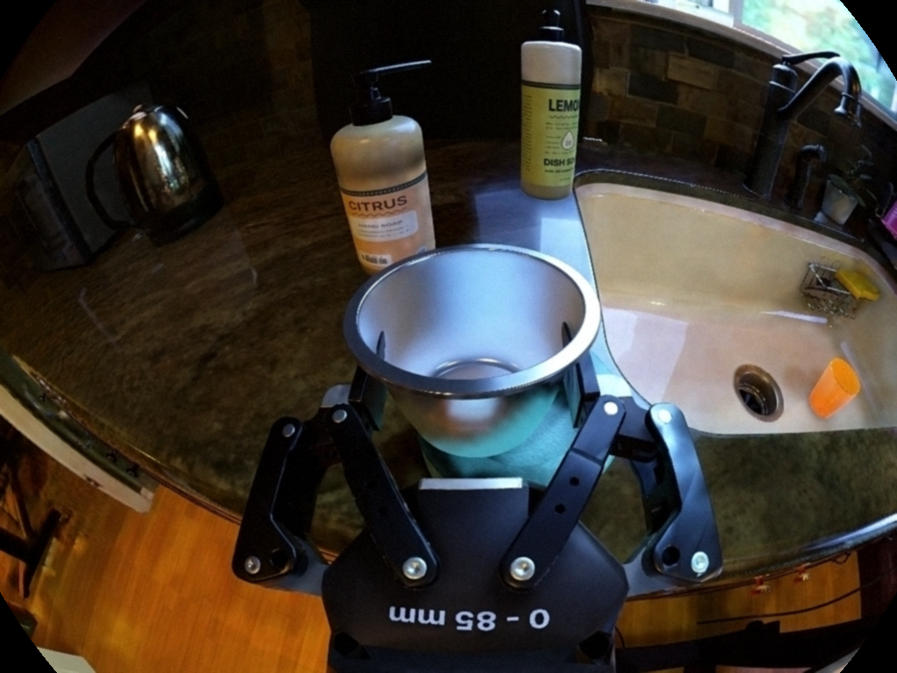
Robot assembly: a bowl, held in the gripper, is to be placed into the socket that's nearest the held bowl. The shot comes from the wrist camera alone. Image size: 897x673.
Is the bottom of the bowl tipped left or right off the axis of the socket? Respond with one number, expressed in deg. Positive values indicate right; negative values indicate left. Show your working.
Bottom at (477, 404)
50 mm back along its center line: (471, 314)
If it were straight, that would be at (475, 328)
The difference has a component of 5.9 px left
At about 2.81 px/mm, that's 5.9 / 2.81 = 2.1 mm
Its rear end leans asin(2.1 / 50) = 2° that way, so its bottom points right
Final answer: +2

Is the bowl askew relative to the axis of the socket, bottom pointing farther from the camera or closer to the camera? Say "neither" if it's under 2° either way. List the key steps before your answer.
Bottom at (477, 404)
50 mm back along its center line: (471, 314)
If it were straight, that would be at (475, 328)
The difference has a component of 14.5 px farther from the camera
At about 2.01 px/mm, that's 14.5 / 2.01 = 7.2 mm
Its rear end leans asin(7.2 / 50) = 8° that way, so its bottom points closer to the camera
Final answer: Closer

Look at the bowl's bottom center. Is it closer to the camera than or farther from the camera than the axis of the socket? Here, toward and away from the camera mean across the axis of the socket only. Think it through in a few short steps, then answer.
Bottom at (477, 404), socket at (520, 400)
Gap along the axis ≈ 6.6 mm
Pushed straight in, it lands at (477, 411)
Its miss has a component of 13.7 px closer to the camera
Scale that way ≈ 1.79 px/mm
Offset = 13.7 / 1.79 = 7.7 mm
Final answer: Closer

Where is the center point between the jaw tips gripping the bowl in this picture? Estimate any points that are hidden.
(474, 327)

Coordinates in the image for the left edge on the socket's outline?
(451, 396)

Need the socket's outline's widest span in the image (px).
138 px

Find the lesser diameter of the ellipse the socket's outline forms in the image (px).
117 px

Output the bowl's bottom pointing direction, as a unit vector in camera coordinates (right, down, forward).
[0.10, 0.78, 0.62]

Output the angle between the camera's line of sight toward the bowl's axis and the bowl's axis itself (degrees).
40°

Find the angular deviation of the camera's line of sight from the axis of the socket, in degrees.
33°
